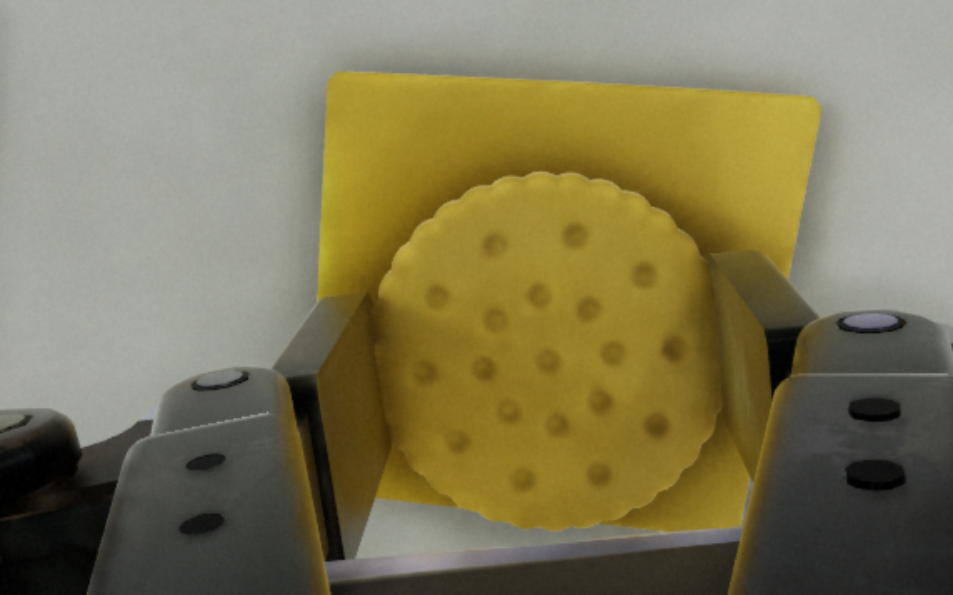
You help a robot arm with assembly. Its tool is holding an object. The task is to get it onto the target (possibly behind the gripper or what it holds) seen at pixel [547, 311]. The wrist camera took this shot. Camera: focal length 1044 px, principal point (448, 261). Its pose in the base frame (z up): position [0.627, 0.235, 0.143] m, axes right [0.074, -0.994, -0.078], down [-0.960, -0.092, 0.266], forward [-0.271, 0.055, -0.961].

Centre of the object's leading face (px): (547, 351)
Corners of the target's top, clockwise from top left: (324, 57), (825, 98), (749, 541), (306, 495)
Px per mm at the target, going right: 7.2
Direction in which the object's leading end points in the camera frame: [0.08, -0.21, 0.97]
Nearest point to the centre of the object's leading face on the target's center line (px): (548, 330)
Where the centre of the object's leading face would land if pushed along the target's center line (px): (546, 331)
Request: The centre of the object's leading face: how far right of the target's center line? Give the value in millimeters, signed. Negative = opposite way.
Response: -0.2
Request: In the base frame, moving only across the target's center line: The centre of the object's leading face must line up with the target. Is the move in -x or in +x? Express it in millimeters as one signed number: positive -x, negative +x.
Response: -3.0
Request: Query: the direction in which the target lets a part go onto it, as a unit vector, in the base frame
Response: [0.00, 0.00, -1.00]
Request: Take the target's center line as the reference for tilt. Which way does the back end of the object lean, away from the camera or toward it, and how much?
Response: Toward the camera, 3 degrees.
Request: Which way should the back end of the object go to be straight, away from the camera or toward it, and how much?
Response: Away from the camera, 3 degrees.
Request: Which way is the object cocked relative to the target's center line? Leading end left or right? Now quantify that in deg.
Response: 0°
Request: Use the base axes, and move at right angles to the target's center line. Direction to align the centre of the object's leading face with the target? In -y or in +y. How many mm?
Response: 0.3 mm +y
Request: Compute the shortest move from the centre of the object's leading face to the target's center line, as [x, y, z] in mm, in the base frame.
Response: [3.0, 0.3, 0.0]
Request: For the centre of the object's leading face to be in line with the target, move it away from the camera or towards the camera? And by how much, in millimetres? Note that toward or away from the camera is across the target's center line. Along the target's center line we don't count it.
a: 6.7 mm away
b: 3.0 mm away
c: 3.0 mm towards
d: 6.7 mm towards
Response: c
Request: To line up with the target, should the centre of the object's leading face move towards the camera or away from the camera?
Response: Towards
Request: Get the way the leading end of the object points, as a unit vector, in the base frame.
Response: [-0.06, -0.01, -1.00]
